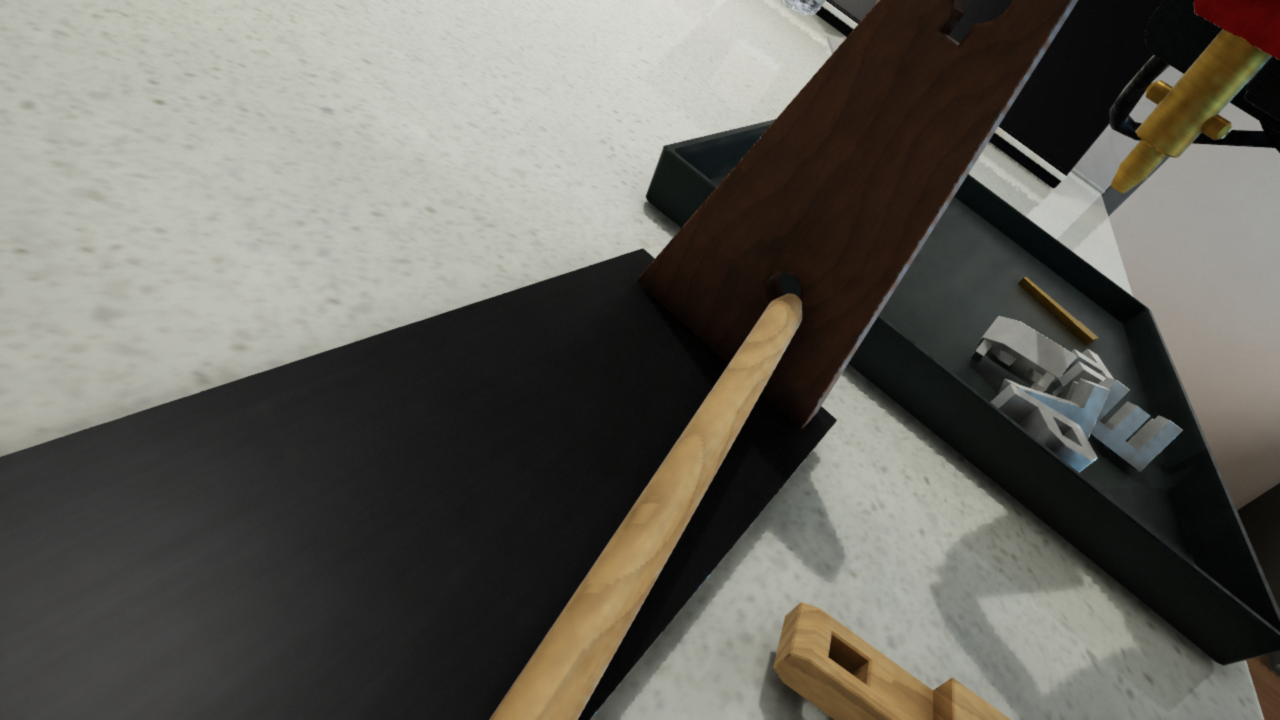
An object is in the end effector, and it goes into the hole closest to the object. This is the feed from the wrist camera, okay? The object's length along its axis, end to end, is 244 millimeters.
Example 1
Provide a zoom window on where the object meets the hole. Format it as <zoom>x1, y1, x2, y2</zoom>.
<zoom>710, 250, 840, 380</zoom>
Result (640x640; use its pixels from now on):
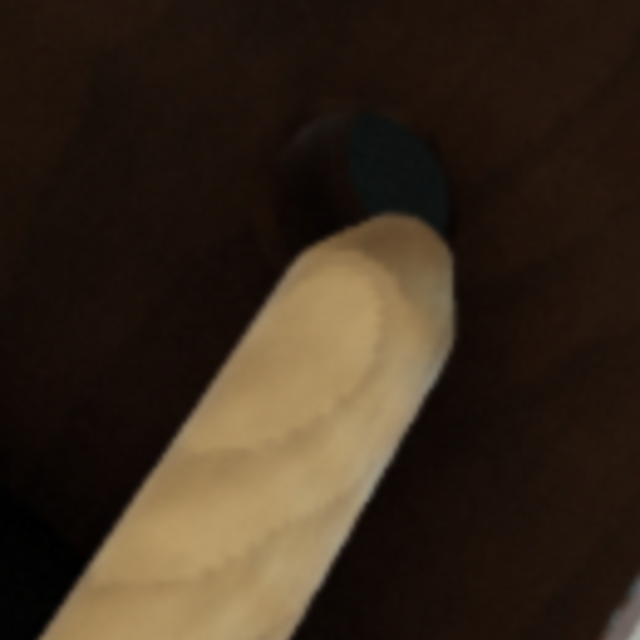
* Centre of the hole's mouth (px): [354, 205]

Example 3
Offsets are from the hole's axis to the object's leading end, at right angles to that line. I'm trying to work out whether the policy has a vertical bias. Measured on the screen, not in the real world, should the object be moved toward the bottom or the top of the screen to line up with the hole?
Top

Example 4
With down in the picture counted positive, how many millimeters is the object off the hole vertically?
1.5 mm

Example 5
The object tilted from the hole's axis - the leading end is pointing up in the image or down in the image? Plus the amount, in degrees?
10 degrees up

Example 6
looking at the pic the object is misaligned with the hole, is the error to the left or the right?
to the right

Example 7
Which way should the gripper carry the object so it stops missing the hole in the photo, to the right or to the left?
It should carry it to the left.
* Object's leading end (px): [397, 264]
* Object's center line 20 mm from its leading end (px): [281, 453]
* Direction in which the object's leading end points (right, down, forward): [0.40, -0.45, 0.80]
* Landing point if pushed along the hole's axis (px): [425, 246]

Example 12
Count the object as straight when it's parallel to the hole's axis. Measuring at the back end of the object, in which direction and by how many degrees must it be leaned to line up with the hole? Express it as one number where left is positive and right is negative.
+6°

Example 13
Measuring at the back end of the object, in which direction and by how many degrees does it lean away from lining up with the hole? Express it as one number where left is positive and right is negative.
-6°
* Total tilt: 11 degrees
